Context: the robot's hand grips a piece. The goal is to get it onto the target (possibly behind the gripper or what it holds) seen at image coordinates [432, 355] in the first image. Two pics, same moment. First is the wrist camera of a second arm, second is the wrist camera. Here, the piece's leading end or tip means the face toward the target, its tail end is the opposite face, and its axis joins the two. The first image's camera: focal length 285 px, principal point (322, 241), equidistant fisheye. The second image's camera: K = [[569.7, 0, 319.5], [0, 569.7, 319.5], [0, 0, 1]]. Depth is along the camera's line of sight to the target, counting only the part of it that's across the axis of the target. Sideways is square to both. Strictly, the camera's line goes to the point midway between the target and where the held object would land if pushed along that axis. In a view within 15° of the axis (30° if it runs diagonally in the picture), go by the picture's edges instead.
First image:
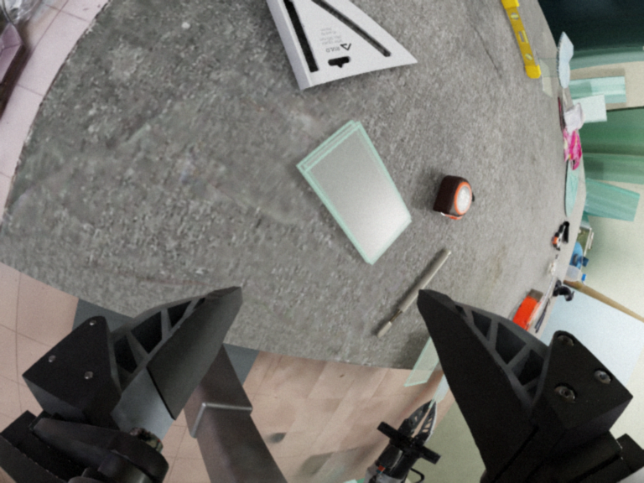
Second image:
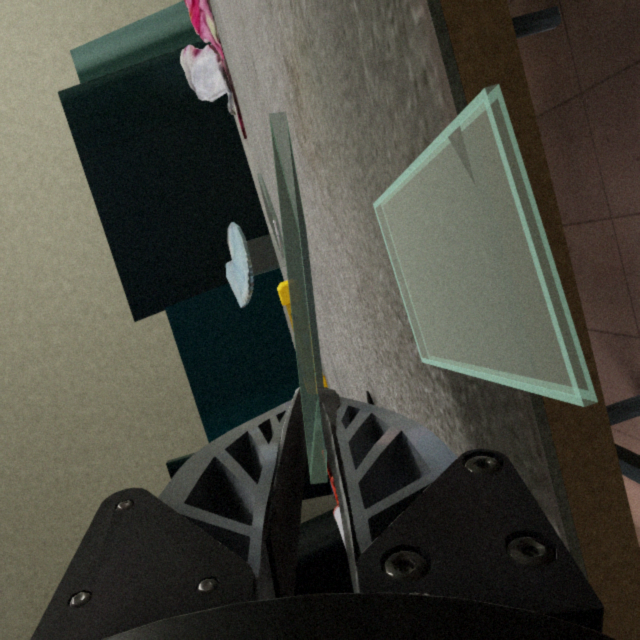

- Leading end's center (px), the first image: (450, 370)
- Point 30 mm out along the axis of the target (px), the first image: (442, 362)
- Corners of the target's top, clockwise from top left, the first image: (439, 321), (457, 324), (425, 383), (404, 386)
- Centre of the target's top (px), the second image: (442, 271)
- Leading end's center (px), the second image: (312, 309)
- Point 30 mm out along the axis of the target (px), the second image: (370, 293)
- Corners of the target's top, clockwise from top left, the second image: (487, 81), (584, 408), (421, 362), (372, 203)
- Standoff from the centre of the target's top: 53.7 mm
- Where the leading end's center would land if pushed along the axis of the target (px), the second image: (447, 267)
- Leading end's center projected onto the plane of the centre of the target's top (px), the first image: (431, 357)
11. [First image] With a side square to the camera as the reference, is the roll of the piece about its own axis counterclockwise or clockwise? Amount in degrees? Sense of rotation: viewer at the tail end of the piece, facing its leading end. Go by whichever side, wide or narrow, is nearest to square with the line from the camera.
16 degrees counterclockwise
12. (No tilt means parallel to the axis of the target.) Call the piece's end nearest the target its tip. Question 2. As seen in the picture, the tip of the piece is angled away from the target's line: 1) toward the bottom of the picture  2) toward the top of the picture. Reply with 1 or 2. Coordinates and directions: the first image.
1
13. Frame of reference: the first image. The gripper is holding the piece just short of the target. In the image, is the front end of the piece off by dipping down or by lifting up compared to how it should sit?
down
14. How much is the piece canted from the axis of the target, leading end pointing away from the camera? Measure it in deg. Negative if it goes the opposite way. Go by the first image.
-9
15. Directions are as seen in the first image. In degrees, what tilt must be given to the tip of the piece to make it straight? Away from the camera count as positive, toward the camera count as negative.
+9°
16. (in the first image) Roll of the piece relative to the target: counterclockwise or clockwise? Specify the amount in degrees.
2 degrees counterclockwise
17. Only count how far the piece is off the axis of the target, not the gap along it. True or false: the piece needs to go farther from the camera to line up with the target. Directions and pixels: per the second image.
True
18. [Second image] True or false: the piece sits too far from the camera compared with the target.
False
